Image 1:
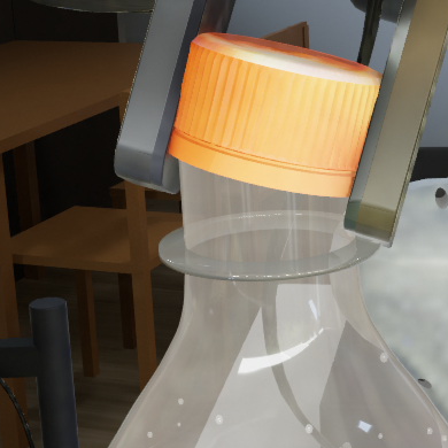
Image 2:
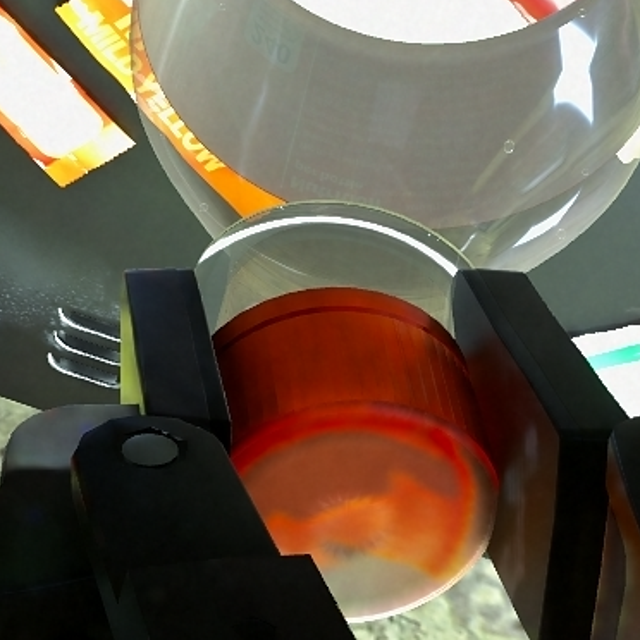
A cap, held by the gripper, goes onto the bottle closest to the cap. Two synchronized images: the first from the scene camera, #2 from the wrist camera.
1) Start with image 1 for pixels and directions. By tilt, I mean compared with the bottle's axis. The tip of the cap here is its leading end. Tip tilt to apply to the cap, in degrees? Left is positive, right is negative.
-15.0°

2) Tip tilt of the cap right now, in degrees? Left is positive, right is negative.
+15.0°

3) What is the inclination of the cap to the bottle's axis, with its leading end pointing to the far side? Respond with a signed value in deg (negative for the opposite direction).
-3.5

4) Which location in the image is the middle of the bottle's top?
(269, 236)

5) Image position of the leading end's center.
(265, 168)

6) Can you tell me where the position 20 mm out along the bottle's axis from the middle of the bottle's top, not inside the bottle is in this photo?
(263, 102)

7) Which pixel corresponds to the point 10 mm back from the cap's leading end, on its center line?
(280, 100)

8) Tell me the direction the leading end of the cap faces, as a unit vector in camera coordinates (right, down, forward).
[-0.21, 0.95, 0.24]

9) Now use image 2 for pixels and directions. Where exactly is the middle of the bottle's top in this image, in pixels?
(338, 329)

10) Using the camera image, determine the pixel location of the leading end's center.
(324, 402)

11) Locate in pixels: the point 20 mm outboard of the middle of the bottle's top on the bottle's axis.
(313, 471)

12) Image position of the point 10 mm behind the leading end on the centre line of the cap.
(337, 472)

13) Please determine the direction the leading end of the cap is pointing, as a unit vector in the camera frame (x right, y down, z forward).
[0.01, -0.53, 0.85]

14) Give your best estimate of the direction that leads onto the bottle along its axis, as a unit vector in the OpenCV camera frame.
[0.25, -0.60, 0.76]

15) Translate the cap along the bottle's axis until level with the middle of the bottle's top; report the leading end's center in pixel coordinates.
(337, 332)

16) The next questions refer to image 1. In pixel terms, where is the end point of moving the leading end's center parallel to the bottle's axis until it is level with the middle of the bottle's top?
(268, 237)

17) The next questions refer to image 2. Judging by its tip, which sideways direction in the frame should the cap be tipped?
Right
